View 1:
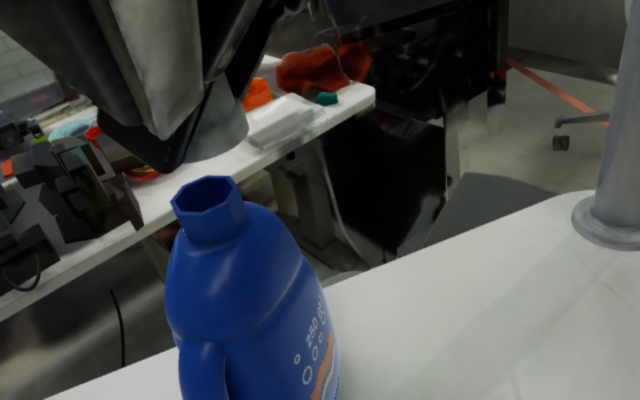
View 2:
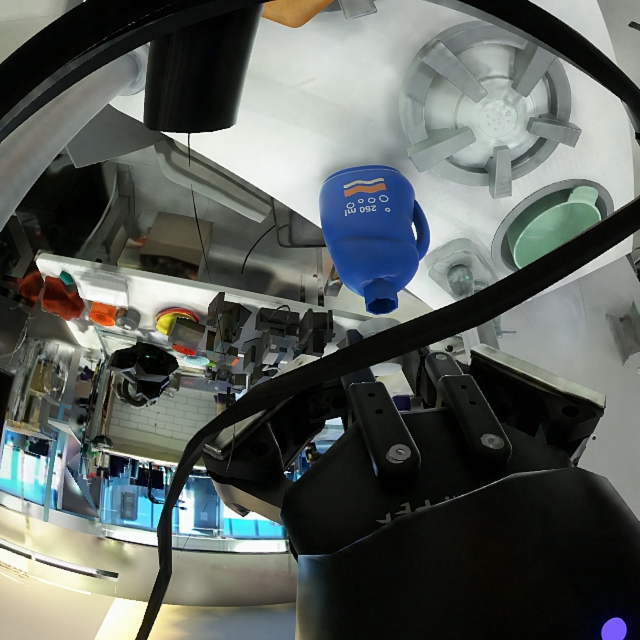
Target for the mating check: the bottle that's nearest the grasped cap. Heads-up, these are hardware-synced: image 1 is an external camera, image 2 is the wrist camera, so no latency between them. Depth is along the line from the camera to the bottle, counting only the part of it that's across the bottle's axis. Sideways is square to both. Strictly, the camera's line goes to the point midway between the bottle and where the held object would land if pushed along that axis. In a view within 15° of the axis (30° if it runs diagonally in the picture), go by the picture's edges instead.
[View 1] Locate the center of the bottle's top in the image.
(203, 194)

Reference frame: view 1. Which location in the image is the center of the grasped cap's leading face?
(203, 139)

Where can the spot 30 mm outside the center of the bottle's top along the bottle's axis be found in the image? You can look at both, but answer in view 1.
(165, 98)

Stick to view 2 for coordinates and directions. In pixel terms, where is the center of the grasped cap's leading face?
(379, 328)

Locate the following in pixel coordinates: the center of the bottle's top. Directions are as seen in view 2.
(382, 306)

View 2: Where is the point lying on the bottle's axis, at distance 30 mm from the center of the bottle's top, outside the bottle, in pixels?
(388, 354)

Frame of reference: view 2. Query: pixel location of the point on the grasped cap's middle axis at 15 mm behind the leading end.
(382, 354)

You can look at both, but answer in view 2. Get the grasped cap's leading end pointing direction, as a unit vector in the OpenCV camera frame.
[-0.02, -0.87, 0.49]

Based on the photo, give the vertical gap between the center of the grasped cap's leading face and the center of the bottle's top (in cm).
1.61

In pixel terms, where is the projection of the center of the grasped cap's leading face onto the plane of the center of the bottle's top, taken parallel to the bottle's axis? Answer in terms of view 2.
(376, 302)

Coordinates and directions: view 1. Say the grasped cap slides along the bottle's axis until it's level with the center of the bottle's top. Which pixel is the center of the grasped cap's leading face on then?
(221, 187)

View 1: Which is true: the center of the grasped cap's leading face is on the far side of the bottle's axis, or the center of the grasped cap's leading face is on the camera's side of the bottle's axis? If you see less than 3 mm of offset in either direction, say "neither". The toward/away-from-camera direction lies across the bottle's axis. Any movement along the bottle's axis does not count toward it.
neither

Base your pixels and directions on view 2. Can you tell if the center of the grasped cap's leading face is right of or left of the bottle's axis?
Left

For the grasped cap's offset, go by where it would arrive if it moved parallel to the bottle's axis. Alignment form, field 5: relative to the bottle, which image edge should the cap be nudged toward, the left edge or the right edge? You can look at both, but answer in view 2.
Right edge
